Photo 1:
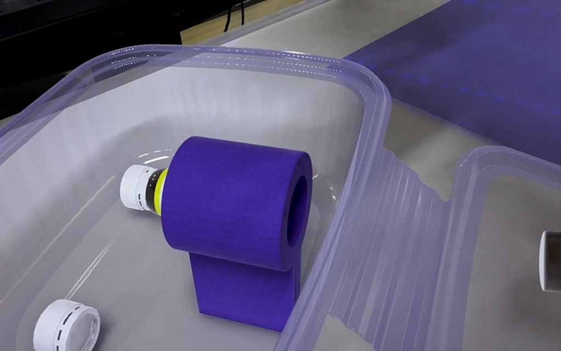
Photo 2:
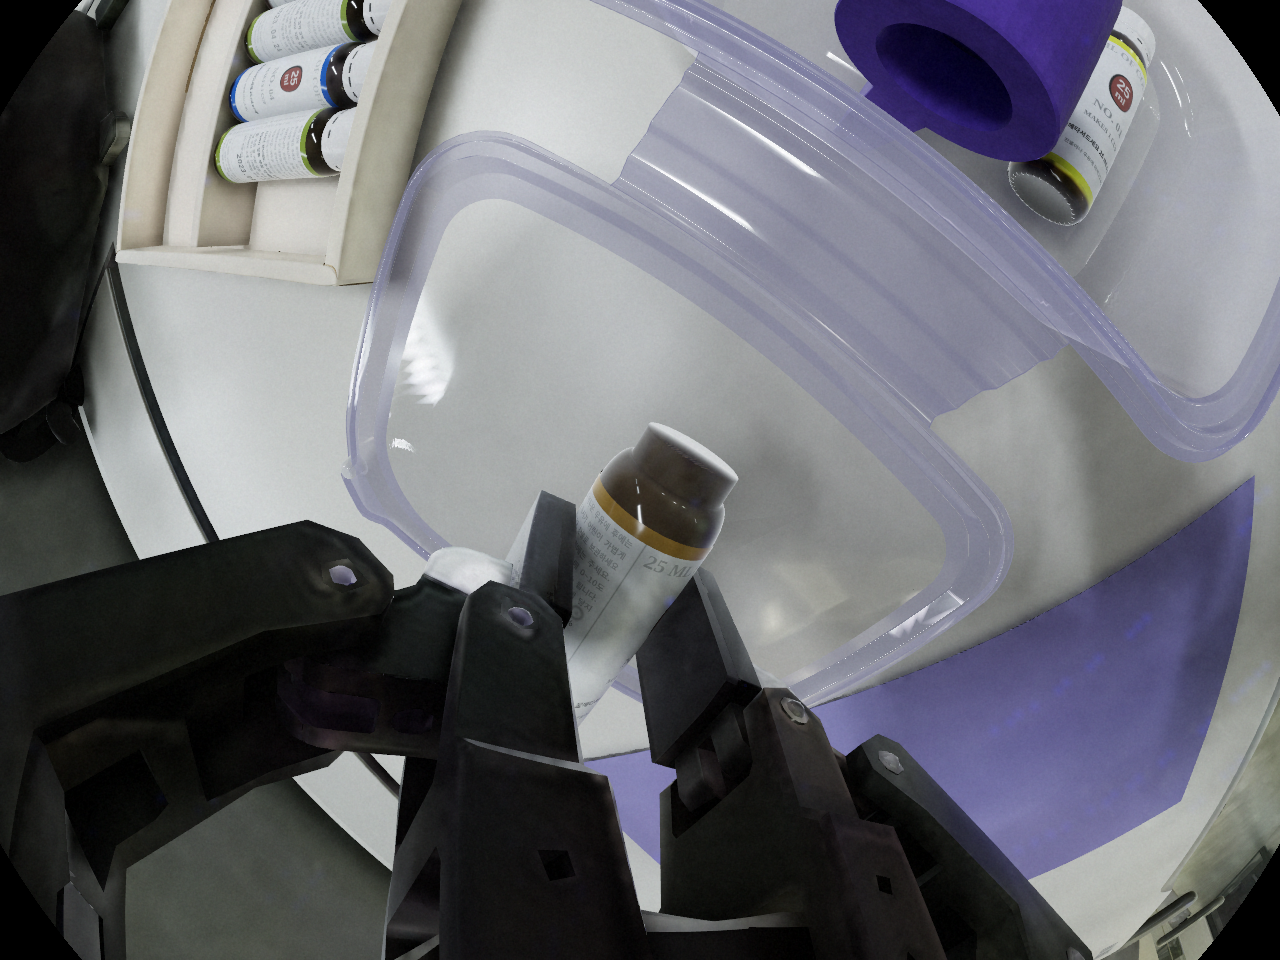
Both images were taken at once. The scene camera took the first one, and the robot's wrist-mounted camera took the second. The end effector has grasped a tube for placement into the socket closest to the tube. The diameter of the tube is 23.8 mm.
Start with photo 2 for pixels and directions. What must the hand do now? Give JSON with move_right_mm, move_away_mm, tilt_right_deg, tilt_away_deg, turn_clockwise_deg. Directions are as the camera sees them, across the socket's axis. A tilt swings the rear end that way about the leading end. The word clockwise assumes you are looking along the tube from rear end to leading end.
{"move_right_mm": -0.3, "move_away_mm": -3.2, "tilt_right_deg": -3, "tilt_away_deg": 6, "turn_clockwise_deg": 0}
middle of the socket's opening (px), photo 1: (297, 211)
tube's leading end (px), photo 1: (544, 260)
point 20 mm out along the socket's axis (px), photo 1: (356, 221)
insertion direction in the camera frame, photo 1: [-0.95, -0.15, 0.26]
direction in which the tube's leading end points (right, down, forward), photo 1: [-0.95, -0.04, 0.30]
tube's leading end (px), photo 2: (693, 451)
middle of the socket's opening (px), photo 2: (943, 79)
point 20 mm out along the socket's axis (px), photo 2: (887, 163)
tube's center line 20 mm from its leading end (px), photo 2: (635, 542)
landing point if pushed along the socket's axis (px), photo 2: (939, 88)
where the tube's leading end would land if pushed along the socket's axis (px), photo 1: (298, 217)
